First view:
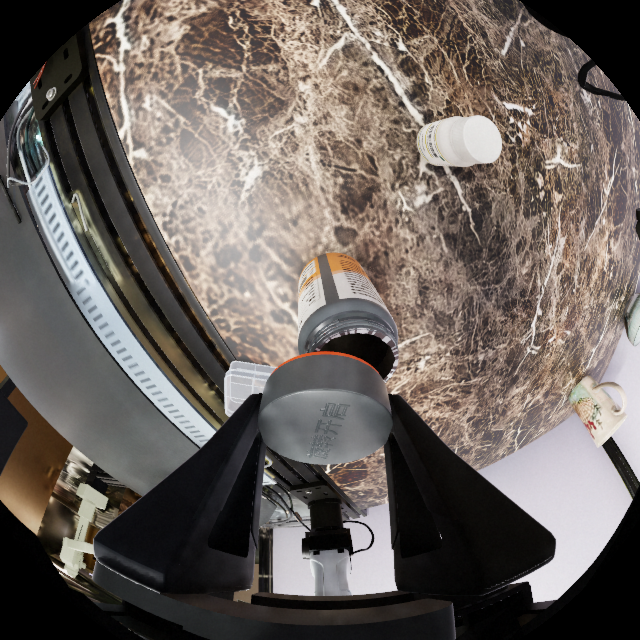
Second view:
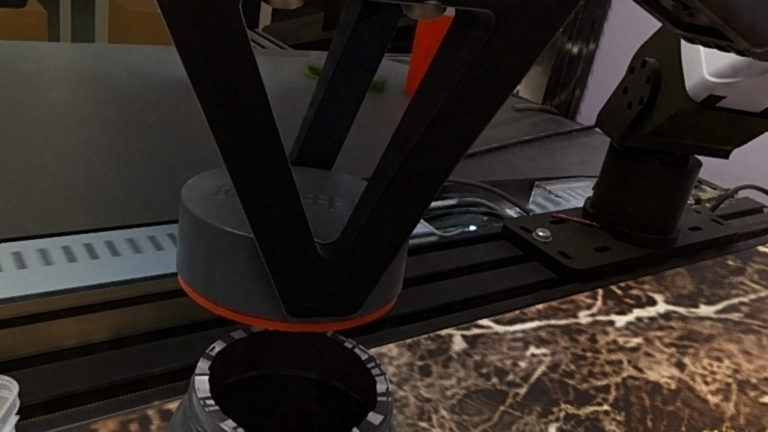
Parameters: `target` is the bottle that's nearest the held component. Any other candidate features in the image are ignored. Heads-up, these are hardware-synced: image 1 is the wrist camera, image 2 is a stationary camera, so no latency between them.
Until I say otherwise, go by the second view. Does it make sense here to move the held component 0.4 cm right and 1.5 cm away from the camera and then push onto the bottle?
Not yet. That move goes the wrong way. Swing the held component's back end 4.6° toward the camera, pivoting on its leading end. Move the held component 0.4 cm right and 1.5 cm toward the camera. Then push it straight on.
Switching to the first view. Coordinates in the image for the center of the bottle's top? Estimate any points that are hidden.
(354, 366)
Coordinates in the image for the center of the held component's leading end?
(325, 397)
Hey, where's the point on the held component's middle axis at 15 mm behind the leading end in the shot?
(325, 426)
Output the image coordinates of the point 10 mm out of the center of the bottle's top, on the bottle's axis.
(358, 381)
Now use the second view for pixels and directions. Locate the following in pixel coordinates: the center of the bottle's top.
(295, 378)
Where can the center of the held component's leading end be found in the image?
(290, 276)
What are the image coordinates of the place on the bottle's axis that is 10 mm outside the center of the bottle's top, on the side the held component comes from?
(301, 341)
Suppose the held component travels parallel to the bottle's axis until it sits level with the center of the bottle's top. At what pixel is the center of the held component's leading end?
(281, 338)
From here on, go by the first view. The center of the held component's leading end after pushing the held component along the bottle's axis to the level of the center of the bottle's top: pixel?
(322, 370)
